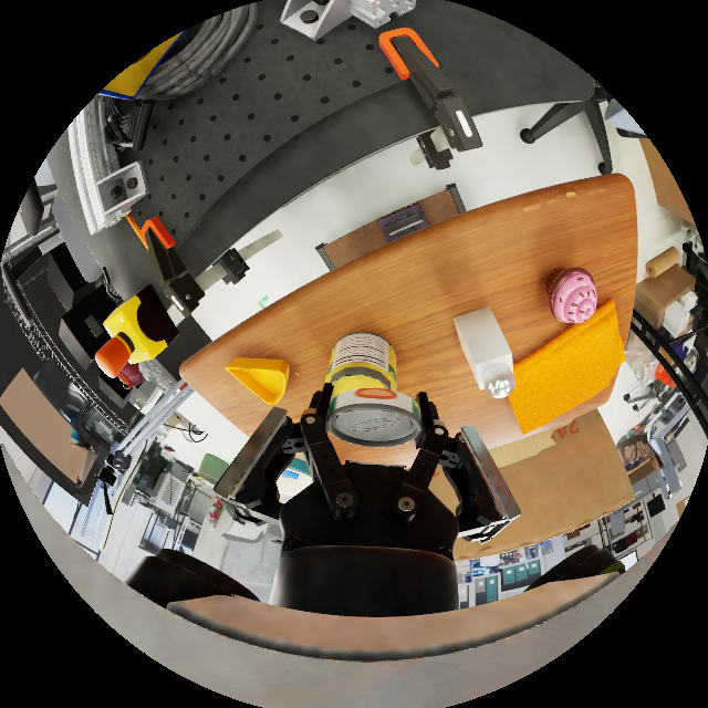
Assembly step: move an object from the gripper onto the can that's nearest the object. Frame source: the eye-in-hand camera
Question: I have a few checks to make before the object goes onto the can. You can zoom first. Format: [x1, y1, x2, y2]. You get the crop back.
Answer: [320, 280, 500, 460]
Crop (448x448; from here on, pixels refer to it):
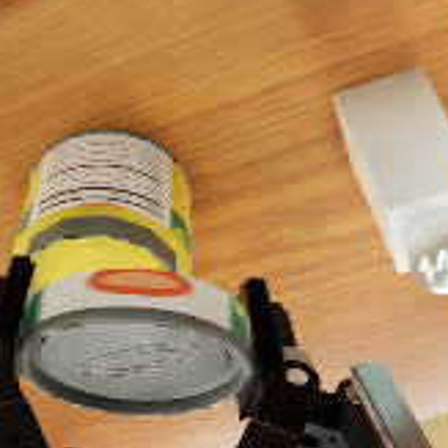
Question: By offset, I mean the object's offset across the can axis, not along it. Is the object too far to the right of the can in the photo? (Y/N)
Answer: Y
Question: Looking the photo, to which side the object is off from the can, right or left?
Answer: Right
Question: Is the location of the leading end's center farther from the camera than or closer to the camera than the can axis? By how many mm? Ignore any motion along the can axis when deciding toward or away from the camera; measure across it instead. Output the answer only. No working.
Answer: 22.2 mm closer
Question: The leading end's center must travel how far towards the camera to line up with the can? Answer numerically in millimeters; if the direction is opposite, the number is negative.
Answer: -22.2
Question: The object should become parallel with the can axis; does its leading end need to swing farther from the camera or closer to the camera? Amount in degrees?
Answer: 9 degrees farther
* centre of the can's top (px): (98, 291)
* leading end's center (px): (136, 330)
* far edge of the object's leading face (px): (129, 374)
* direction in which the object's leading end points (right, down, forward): [0.11, -0.75, 0.65]
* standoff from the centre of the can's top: 31.6 mm
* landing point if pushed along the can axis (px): (141, 249)
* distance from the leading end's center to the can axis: 25.6 mm
